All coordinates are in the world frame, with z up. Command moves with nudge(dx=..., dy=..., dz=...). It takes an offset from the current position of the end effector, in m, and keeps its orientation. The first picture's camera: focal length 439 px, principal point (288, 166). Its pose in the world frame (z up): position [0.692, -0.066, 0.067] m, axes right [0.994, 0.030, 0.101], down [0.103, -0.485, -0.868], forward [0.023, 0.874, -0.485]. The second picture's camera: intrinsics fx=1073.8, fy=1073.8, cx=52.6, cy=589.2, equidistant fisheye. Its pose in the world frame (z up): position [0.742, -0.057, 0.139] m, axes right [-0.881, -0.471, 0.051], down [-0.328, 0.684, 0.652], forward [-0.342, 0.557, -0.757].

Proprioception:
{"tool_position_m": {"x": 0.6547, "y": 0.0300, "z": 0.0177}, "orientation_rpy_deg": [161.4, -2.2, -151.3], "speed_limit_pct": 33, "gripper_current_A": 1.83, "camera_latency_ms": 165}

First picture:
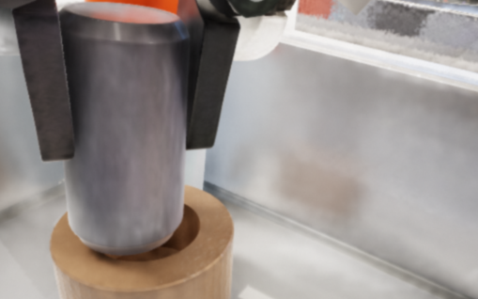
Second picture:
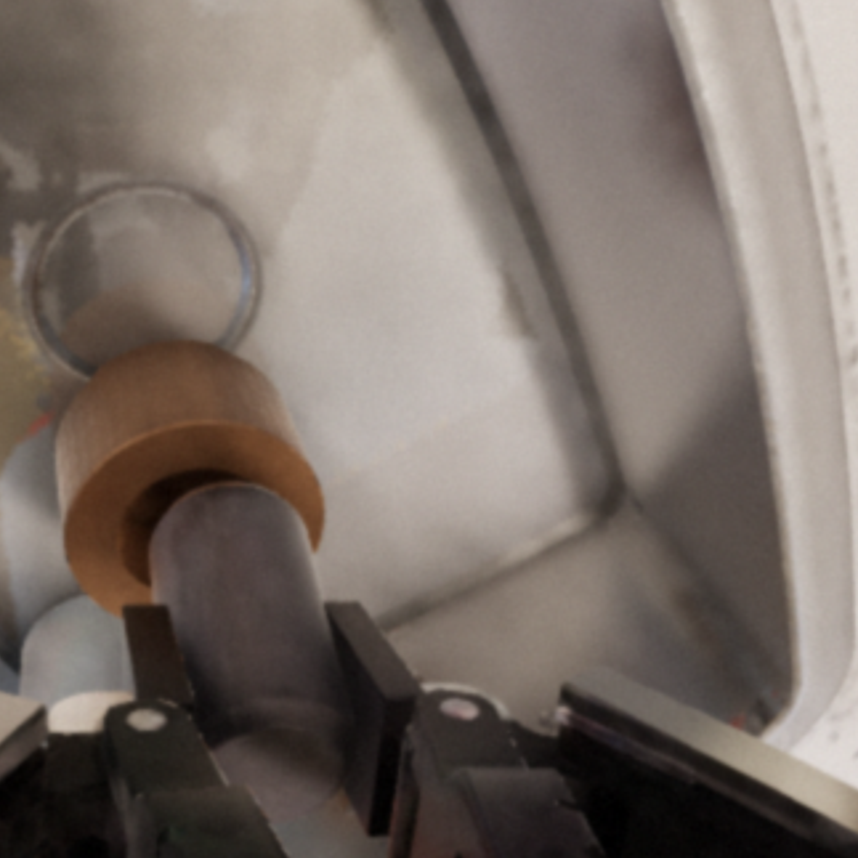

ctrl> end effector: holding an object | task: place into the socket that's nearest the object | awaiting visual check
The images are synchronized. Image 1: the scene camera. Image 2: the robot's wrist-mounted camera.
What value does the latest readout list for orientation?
[161.4, -2.2, -151.3]
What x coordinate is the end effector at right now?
0.6547 m
